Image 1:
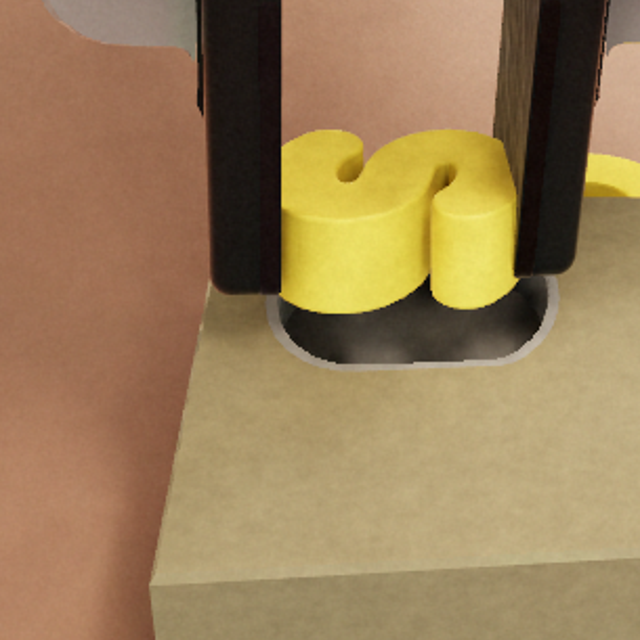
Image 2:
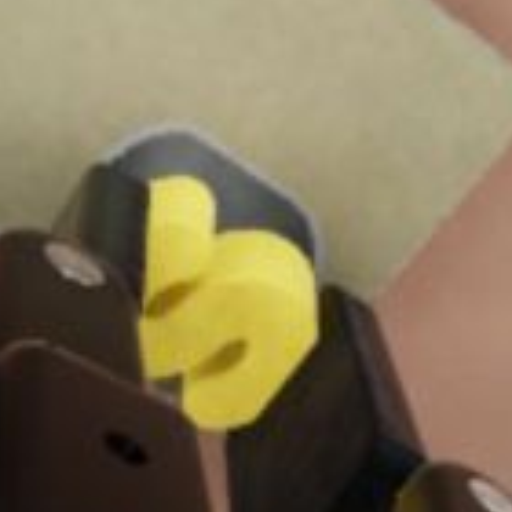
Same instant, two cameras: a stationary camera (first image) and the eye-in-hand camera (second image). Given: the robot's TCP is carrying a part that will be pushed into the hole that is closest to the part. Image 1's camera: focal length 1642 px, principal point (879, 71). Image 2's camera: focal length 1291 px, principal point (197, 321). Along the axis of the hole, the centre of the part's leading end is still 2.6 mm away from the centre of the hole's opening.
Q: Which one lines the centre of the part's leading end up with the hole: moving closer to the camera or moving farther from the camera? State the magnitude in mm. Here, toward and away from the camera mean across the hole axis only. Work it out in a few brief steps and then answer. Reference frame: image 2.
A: Image 2: leading end at (199, 279), hole at (195, 248)
Image 1: leading end at (397, 262), hole at (415, 293)
Let g be the gap along the axis, d the offset away from image 2's camera, and s the offset to the right in image 2
s ≈ 0.1 mm
In image 2 it looks 3.4 mm out along the axis: 0.36 g + 0.93 d = 3.4
In image 1 it looks 3.3 mm out along the axis: 0.76 g + 0.48 d - 0.43 s = 3.3
Solving: g = 2.8 mm, d = 2.6 mm
Final answer: closer, 2.6 mm

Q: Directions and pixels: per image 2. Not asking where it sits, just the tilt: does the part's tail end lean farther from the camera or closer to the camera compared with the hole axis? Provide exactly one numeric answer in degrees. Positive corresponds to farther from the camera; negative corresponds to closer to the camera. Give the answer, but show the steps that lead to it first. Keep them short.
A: Leading end at (199, 279)
10 mm back along its center line: (196, 327)
If it were straight, that would be at (204, 316)
The difference has a component of 10.2 px farther from the camera
At about 8.85 px/mm, that's 10.2 / 8.85 = 1.2 mm
Its tail end leans asin(1.2 / 10) = 7° that way, so its leading end points closer to the camera
Final answer: 7

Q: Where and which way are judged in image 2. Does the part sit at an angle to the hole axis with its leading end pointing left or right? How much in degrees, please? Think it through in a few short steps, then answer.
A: Leading end at (199, 279)
10 mm back along its center line: (196, 327)
If it were straight, that would be at (204, 316)
The difference has a component of 8.9 px left
At about 9.74 px/mm, that's 8.9 / 9.74 = 0.9 mm
Its tail end leans asin(0.9 / 10) = 5° that way, so its leading end points right
Final answer: right, 5°
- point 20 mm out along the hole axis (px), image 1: (417, 136)
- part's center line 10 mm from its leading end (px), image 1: (397, 177)
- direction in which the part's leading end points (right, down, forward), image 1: [-0.11, 0.91, 0.40]
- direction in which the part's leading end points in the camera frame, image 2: [0.04, -0.52, 0.85]
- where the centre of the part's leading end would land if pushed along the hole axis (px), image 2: (198, 270)
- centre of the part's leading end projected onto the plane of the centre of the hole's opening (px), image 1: (397, 282)
